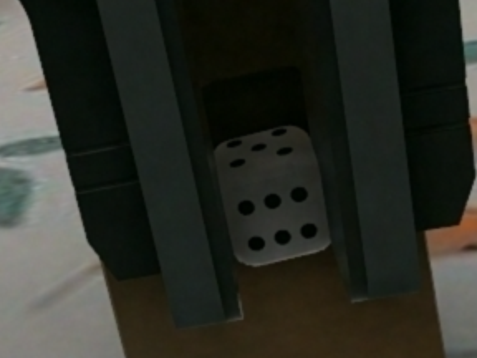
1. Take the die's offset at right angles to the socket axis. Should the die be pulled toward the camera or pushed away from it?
pulled
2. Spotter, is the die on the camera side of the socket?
No
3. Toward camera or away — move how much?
4.8 mm toward the camera.
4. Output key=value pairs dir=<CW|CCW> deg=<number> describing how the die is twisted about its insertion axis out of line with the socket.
dir=CCW deg=4
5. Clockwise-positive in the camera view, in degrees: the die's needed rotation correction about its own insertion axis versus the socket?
4°
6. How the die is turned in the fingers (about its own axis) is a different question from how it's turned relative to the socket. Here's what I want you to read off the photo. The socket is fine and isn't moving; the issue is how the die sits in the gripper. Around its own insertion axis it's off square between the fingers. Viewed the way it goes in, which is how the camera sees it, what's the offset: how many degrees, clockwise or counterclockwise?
5 degrees counterclockwise
